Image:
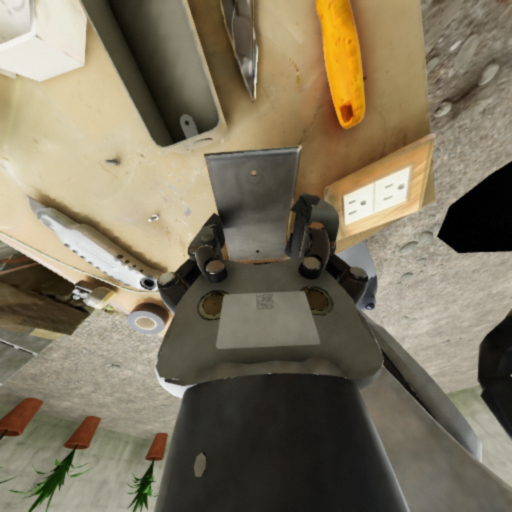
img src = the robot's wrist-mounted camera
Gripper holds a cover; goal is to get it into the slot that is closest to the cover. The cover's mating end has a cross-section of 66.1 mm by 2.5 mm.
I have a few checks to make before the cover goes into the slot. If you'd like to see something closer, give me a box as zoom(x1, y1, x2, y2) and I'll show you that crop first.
zoom(160, 110, 370, 320)
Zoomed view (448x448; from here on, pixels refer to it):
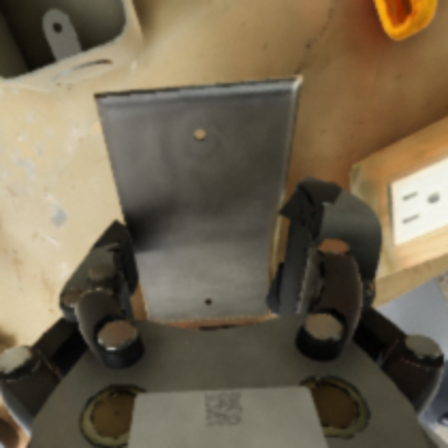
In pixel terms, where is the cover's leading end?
(208, 319)
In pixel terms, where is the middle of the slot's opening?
(214, 330)
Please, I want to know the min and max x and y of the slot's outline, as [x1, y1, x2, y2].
[150, 321, 277, 339]
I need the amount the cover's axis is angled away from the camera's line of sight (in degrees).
42.4
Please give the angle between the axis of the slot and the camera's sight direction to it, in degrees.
40.2
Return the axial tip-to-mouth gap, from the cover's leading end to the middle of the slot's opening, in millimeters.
4
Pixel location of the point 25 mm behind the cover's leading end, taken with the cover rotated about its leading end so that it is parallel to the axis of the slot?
(207, 285)
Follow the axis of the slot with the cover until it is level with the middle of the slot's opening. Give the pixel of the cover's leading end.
(208, 323)
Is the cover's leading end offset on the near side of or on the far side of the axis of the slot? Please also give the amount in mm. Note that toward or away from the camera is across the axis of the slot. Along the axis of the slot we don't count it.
5 mm to the far side
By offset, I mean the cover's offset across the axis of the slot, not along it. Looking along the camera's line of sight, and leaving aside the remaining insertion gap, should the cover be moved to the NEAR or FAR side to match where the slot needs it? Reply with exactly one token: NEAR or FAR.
NEAR
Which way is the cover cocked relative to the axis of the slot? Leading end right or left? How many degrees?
0.2° left
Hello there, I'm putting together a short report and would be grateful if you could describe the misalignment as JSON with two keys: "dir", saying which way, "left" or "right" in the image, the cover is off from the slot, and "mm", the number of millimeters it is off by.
{"dir": "left", "mm": 3}
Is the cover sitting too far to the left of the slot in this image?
Yes
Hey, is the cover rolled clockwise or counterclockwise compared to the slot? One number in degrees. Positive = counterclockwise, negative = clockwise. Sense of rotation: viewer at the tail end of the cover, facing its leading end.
-0.9
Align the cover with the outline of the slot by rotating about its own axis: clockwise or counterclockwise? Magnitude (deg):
0.9° counterclockwise
